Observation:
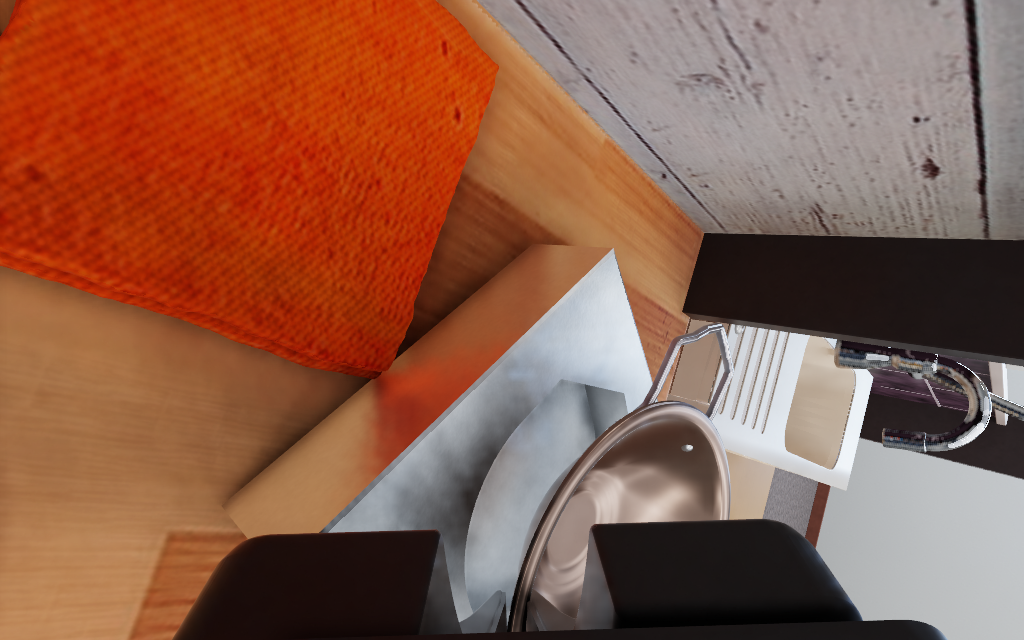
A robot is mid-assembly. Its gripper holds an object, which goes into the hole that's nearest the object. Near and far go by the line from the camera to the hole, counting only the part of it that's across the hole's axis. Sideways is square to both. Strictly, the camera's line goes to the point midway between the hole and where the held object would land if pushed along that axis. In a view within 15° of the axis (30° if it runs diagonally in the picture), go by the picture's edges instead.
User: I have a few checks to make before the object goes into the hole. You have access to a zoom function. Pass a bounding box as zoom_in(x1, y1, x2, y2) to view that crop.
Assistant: zoom_in(300, 200, 740, 640)
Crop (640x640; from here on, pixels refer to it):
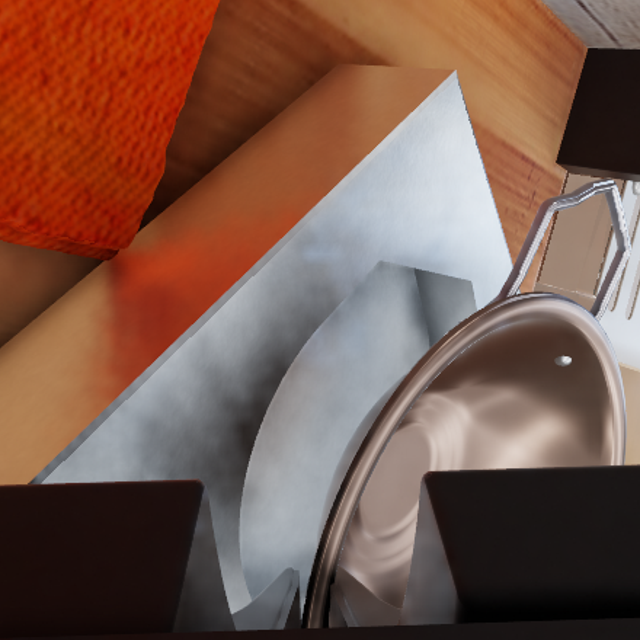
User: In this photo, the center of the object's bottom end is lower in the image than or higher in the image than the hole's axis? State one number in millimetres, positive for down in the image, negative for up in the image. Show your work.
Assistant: Leading end at x=393, y=479, hole at x=382, y=452
Gap along the axis ≈ 3.4 mm
Pushed straight in, it lands at x=382, y=473
Its miss has a component of 18.7 px down in the image
Scale that way ≈ 4.42 px/mm
Offset = 18.7 / 4.42 = 4.2 mm
=> 4.2
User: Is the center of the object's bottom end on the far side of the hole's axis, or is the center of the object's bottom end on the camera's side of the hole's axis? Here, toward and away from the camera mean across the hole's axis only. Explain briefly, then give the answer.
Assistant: Leading end at x=393, y=479, hole at x=382, y=452
Gap along the axis ≈ 3.4 mm
Pushed straight in, it lands at x=382, y=473
Its miss has a component of 8.7 px away from the camera
Scale that way ≈ 2.41 px/mm
Offset = 8.7 / 2.41 = 3.6 mm
=> Far side
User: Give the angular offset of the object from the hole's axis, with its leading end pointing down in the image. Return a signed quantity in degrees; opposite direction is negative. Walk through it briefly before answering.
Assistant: Leading end at x=393, y=479
10 mm back along its center line: x=425, y=498
If it were straight, that would be at x=427, y=497
The difference has a component of 1.1 px down in the image
At about 4.67 px/mm, that's 1.1 / 4.67 = 0.2 mm
Its rear end leans asin(0.2 / 10) = 1° that way, so its leading end points up in the image
=> -1
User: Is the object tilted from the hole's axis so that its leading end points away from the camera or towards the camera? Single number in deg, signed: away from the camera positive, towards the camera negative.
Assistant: 4
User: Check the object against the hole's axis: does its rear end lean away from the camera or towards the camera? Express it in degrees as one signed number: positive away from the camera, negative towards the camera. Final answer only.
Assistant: -4
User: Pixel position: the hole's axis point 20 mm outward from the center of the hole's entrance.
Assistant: x=452, y=488
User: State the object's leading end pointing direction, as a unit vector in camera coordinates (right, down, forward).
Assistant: [-0.64, -0.12, 0.75]
